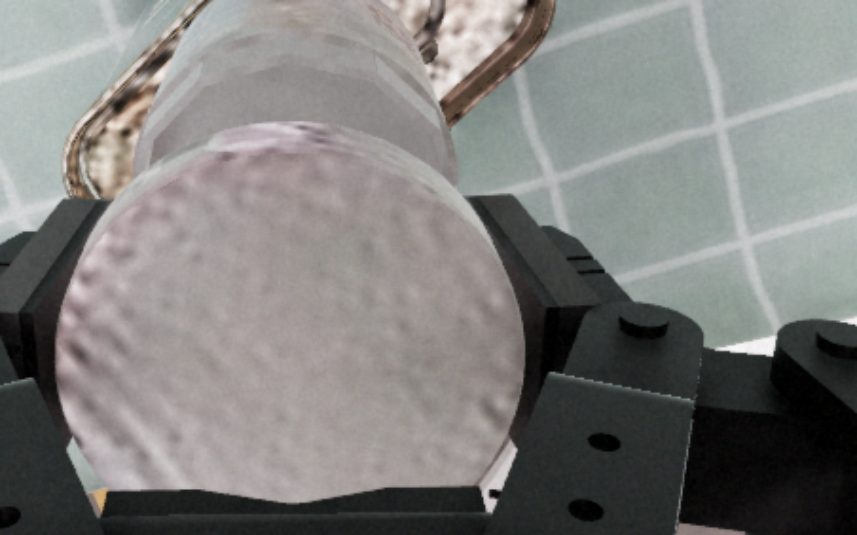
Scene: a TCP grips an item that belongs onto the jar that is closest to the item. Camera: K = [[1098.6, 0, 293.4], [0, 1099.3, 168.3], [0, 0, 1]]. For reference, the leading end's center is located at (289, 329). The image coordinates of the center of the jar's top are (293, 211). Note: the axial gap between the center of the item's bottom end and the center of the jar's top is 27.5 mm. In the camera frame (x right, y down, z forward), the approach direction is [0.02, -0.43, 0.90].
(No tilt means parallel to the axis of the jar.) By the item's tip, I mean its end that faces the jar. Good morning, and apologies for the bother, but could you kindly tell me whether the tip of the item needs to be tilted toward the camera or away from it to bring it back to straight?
Toward
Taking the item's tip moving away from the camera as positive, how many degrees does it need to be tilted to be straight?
-6°
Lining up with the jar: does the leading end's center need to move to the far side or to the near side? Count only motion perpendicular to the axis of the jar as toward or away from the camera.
Near side
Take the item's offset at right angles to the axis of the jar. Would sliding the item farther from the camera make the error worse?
Yes
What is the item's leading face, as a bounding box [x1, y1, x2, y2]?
[70, 120, 508, 511]
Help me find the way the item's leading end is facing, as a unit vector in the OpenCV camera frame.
[-0.01, -0.34, 0.94]
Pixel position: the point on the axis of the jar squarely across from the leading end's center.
(290, 314)
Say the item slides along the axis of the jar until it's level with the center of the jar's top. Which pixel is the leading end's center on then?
(293, 224)
